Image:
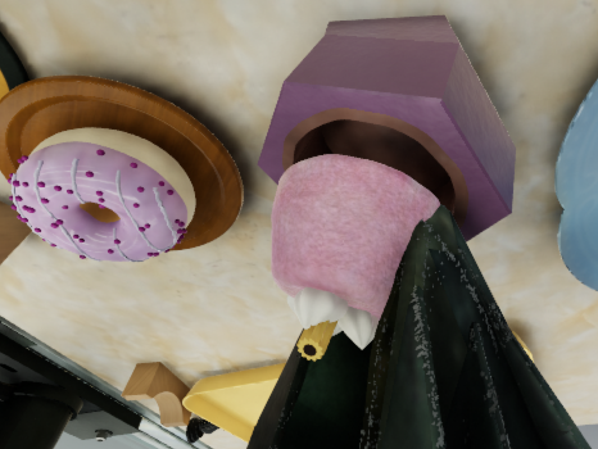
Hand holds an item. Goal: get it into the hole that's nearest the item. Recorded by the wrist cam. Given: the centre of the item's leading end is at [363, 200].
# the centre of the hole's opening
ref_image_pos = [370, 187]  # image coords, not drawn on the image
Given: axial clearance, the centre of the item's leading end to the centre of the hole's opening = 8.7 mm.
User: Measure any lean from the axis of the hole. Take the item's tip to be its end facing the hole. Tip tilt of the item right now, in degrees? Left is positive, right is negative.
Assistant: +7°
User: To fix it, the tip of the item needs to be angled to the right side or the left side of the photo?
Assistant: It needs to be angled to the right side.
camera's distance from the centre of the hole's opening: 13.0 cm
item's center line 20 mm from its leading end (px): [347, 259]
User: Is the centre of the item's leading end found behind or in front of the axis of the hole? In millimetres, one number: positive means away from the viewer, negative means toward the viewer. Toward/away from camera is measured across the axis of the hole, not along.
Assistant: -3
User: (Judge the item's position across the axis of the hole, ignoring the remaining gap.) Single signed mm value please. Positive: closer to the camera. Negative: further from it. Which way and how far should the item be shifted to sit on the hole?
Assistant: -3
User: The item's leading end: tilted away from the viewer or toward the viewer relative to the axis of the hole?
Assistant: toward
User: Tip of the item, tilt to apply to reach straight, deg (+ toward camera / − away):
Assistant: -8°
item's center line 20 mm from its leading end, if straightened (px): [341, 252]
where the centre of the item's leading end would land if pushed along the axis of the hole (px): [371, 181]
